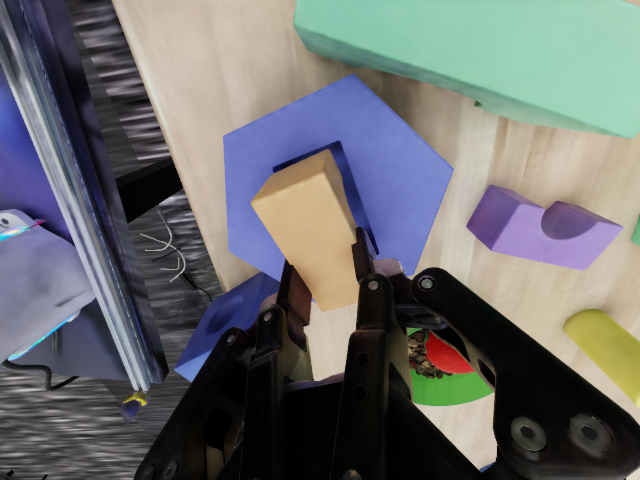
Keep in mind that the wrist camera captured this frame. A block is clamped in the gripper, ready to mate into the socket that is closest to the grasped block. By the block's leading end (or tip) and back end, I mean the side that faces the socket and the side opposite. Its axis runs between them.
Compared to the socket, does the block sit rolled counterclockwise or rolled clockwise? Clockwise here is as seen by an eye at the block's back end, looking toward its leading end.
counterclockwise

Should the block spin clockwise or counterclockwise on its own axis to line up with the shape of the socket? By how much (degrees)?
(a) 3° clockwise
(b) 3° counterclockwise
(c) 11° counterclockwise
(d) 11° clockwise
a

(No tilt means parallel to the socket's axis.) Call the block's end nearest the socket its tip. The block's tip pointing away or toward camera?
toward

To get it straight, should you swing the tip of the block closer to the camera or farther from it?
farther

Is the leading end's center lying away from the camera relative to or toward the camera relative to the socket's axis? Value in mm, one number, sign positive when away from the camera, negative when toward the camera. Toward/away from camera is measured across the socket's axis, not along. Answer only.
-0.8

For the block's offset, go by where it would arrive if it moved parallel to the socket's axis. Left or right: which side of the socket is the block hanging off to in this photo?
left

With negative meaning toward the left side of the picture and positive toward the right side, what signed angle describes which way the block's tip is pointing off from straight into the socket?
+4°

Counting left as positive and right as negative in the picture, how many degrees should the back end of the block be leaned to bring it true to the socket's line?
-4°

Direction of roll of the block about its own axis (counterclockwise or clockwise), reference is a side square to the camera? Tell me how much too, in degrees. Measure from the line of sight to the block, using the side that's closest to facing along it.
33° counterclockwise
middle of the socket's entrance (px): [330, 214]
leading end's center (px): [327, 217]
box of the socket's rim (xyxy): [271, 138, 380, 272]
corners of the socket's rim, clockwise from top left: [271, 167], [339, 138], [380, 254], [323, 272]
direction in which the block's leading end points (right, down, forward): [0.09, -0.54, 0.84]
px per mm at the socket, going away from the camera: 1.4
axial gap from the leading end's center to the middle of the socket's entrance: 6.1 mm
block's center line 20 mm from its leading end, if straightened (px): [327, 231]
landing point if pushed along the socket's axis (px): [327, 213]
